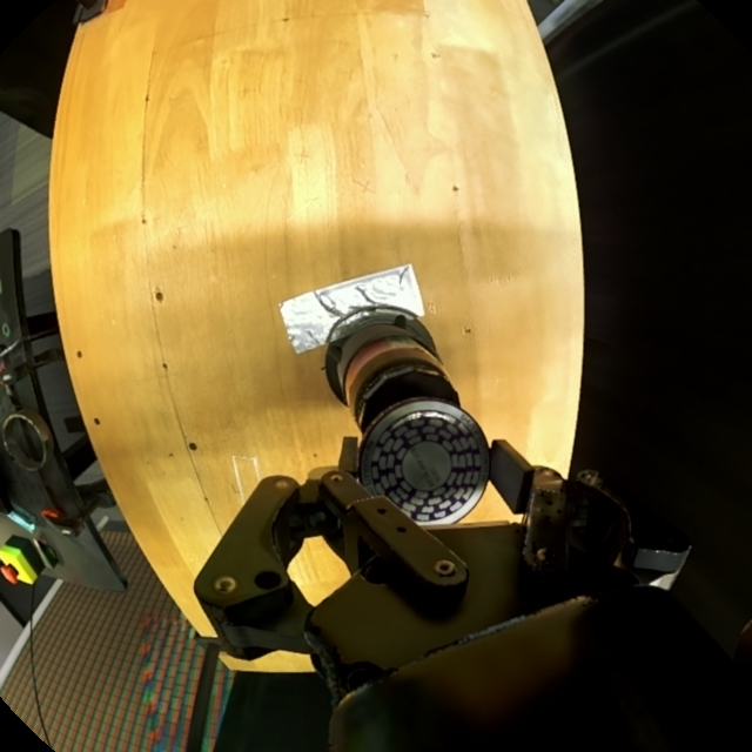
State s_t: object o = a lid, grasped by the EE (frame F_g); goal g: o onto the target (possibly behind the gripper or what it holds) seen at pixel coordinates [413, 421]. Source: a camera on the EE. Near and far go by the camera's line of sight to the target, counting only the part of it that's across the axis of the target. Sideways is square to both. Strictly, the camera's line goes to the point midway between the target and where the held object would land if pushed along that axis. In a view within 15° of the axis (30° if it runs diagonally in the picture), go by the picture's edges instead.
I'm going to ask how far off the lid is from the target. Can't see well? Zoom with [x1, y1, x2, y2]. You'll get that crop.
[290, 300, 580, 590]
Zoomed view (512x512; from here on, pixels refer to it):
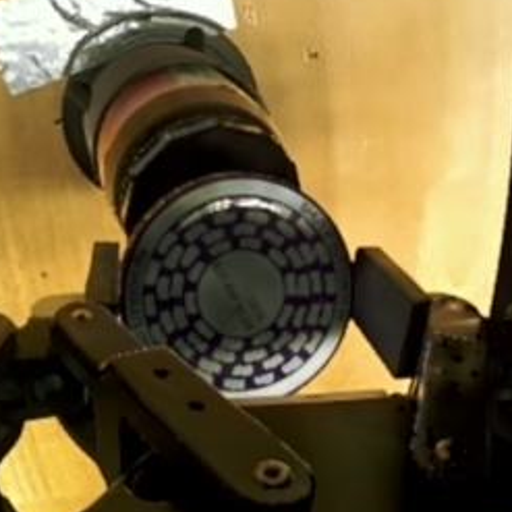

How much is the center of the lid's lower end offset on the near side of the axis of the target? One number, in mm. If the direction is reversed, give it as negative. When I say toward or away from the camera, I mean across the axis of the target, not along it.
-8.1

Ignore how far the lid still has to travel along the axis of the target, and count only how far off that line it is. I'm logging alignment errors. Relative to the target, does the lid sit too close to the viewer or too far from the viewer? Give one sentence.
It sits too far from the viewer.

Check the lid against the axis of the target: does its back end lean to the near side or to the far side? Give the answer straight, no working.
near side

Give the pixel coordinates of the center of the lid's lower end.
(236, 291)

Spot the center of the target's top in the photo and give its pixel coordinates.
(217, 214)

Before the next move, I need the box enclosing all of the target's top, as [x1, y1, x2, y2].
[124, 124, 305, 293]

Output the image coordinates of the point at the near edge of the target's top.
(177, 135)

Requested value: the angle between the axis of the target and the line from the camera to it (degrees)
27°

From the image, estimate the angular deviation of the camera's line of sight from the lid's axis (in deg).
13°

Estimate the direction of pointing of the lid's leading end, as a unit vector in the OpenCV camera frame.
[-0.06, 0.15, 0.99]

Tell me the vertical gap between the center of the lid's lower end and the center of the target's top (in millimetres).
32.4 mm

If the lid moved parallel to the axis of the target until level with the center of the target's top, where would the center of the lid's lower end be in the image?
(212, 241)
